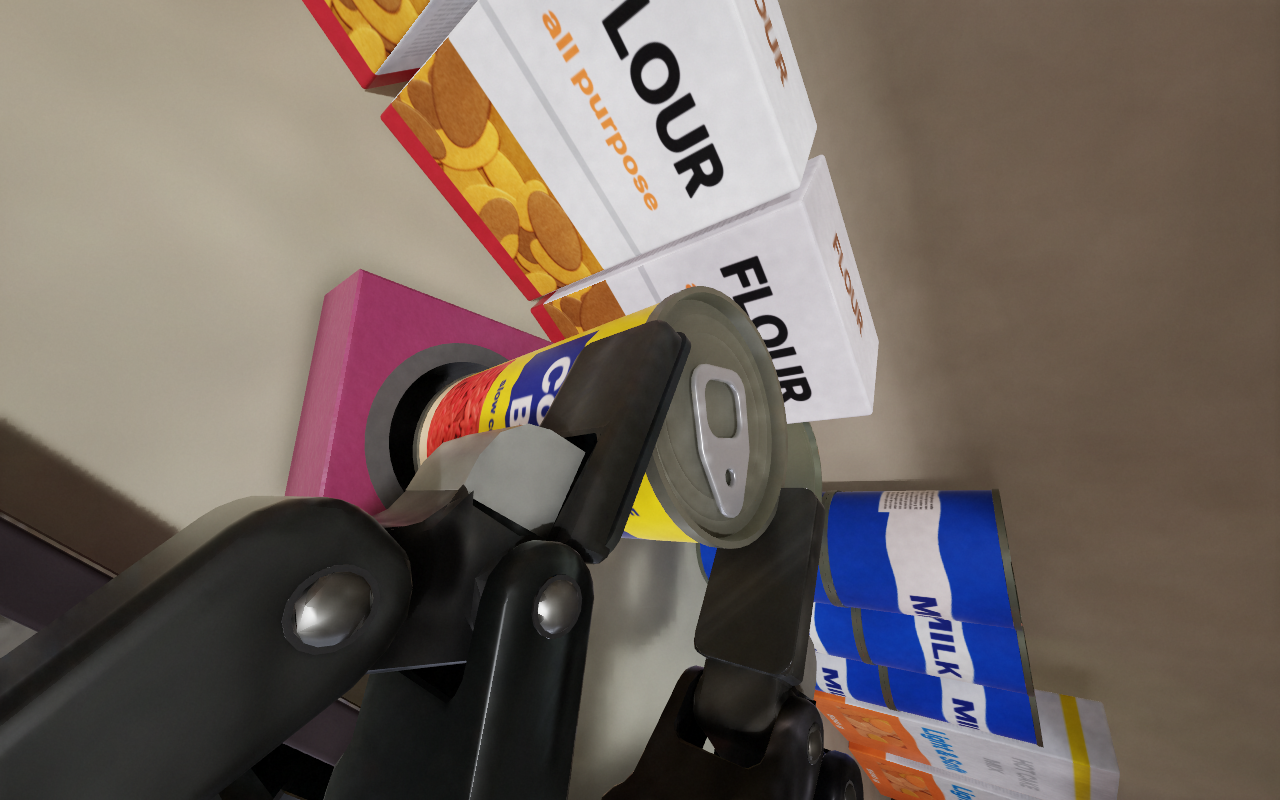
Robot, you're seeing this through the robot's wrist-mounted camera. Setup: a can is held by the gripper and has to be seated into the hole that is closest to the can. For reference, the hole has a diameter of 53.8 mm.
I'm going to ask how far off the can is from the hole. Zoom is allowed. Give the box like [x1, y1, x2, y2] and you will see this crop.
[350, 170, 950, 770]
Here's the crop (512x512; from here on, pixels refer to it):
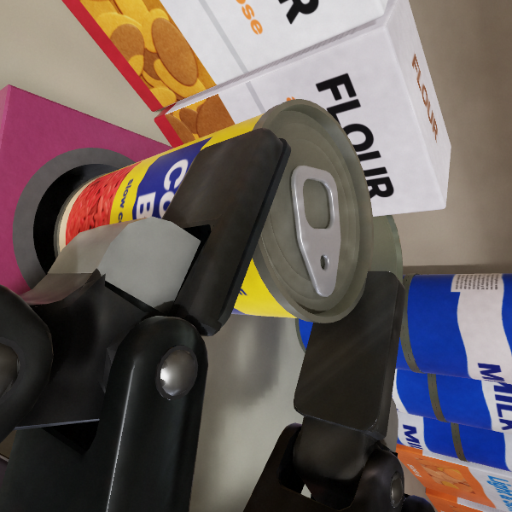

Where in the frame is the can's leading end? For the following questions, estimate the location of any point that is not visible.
(123, 238)

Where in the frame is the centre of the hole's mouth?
(105, 231)

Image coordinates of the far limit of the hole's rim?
(159, 225)

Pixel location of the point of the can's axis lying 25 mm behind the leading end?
(160, 232)

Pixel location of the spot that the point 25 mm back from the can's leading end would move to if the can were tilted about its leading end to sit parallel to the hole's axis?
(164, 233)

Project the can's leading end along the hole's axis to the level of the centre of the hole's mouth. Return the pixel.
(117, 239)

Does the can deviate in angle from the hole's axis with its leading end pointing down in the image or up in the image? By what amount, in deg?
1° down

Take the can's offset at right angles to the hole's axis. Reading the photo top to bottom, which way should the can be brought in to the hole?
Toward the top

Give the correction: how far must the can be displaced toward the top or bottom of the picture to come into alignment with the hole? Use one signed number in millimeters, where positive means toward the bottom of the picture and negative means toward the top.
-3.7 mm

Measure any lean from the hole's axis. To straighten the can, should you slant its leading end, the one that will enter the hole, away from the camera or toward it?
toward

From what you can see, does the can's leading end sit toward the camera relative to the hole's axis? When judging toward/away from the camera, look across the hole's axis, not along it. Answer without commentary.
No
